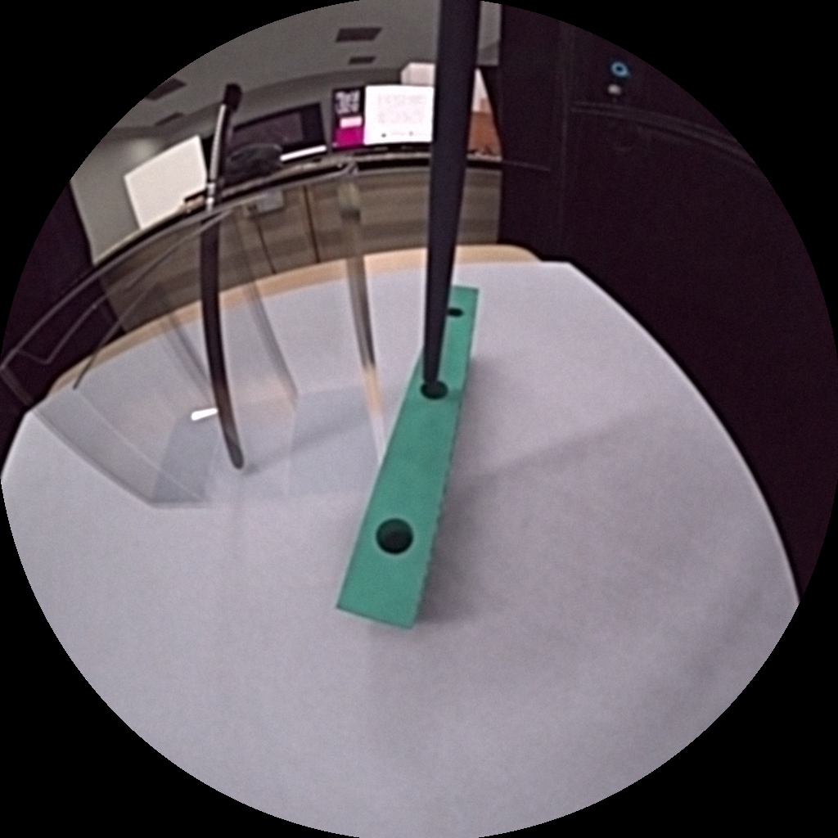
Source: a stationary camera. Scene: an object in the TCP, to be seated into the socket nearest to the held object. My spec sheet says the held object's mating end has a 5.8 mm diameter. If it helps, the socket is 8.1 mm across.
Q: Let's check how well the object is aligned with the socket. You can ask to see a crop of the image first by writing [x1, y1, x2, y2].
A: [380, 290, 520, 430]
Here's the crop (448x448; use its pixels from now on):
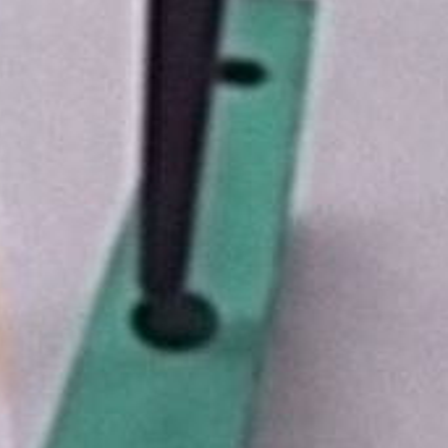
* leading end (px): (160, 297)
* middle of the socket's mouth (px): (174, 319)
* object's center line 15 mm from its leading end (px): (174, 141)
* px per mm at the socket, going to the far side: 8.3
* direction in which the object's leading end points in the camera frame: [-0.05, 0.68, 0.73]
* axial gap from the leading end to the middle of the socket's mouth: 5.0 mm
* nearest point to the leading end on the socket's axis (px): (176, 279)

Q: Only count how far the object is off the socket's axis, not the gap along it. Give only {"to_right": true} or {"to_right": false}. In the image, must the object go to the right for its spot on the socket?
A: {"to_right": true}

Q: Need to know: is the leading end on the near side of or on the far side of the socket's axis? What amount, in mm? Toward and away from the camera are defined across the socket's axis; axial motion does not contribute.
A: 2.3 mm to the near side

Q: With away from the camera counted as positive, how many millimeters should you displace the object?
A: 2.3 mm

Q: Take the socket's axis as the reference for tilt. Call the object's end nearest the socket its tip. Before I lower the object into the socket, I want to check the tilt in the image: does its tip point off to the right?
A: No

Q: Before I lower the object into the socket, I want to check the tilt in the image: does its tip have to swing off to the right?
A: Yes

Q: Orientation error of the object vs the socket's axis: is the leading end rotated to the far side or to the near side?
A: near side

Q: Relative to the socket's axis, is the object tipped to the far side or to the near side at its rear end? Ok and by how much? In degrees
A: 6° to the far side
